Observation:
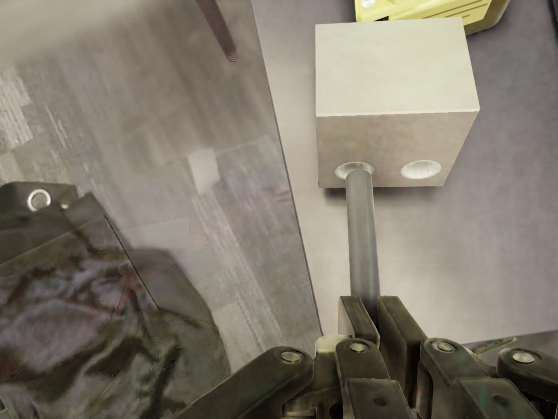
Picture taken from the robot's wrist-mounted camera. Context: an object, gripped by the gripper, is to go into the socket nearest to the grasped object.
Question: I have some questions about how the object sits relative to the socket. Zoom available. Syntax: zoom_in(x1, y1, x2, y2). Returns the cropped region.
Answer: zoom_in(290, 140, 400, 250)
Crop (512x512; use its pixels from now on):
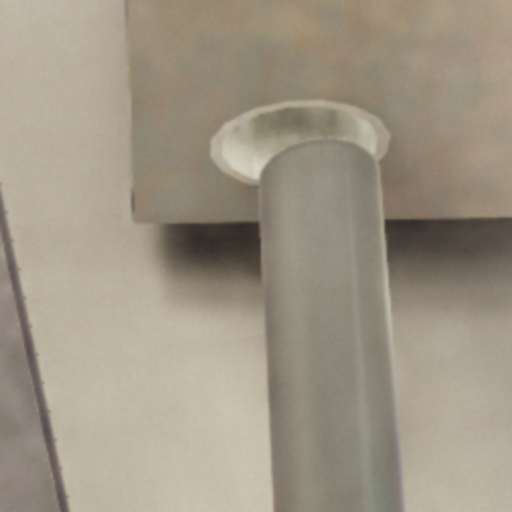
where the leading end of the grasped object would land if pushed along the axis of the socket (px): [318, 153]

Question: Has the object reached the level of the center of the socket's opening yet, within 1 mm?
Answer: yes

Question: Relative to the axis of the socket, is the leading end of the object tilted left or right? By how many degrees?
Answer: left, 1°
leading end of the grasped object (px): [318, 159]

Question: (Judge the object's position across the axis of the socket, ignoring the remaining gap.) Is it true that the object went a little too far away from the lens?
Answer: Yes
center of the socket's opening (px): [299, 146]
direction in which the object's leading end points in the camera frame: [0.02, -0.89, 0.45]

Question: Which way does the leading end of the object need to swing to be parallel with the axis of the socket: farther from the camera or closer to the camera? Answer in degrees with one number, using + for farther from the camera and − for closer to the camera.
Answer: -1
